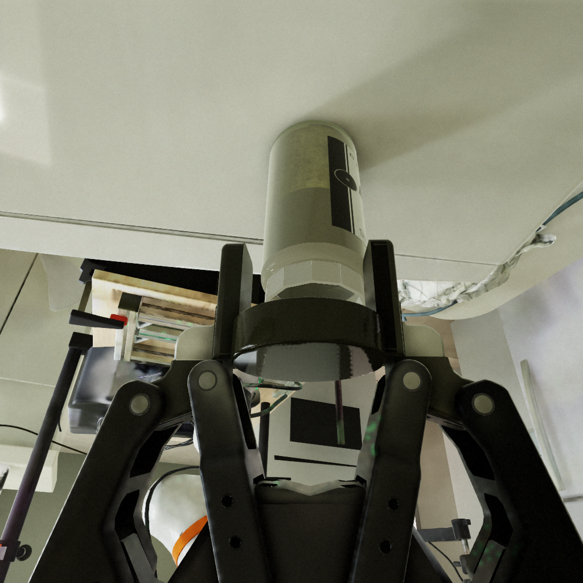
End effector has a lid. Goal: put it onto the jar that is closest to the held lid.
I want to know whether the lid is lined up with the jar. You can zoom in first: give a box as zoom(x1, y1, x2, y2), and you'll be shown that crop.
zoom(140, 100, 490, 450)
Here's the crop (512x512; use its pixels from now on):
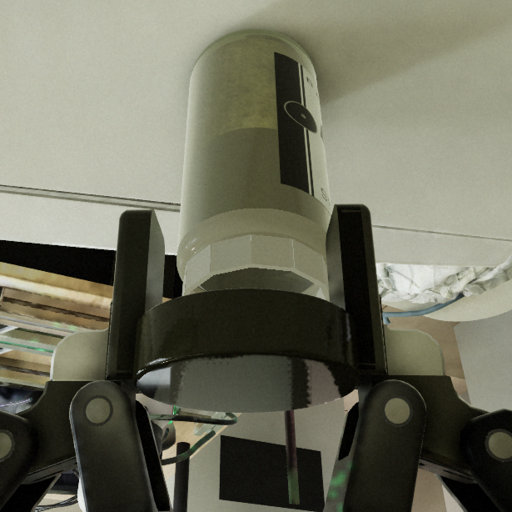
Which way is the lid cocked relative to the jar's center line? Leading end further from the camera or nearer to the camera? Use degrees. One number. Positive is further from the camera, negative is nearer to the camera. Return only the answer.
-9
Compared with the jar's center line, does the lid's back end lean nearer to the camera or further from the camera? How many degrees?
9° further
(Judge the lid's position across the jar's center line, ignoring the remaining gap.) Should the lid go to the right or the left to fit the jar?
It should go to the right.
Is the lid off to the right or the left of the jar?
It's off to the left.
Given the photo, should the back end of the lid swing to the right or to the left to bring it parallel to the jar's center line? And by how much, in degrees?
0°
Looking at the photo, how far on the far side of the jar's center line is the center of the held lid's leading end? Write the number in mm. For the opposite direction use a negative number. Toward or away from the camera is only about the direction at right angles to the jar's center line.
-21.8
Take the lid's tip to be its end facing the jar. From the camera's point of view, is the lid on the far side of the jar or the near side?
The near side
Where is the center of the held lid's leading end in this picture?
(245, 332)
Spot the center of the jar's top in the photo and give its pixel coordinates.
(256, 308)
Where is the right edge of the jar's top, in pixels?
(333, 307)
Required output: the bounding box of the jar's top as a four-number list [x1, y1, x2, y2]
[181, 264, 332, 343]
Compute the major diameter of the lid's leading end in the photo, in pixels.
218
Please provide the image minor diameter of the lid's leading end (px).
77
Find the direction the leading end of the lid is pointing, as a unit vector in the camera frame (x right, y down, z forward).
[0.00, -0.90, 0.43]
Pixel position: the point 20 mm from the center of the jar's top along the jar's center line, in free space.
(257, 380)
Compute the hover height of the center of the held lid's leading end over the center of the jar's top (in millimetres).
19.1
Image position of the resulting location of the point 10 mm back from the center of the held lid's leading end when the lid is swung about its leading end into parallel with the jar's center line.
(245, 376)
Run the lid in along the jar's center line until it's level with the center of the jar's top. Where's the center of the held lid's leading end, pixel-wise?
(244, 257)
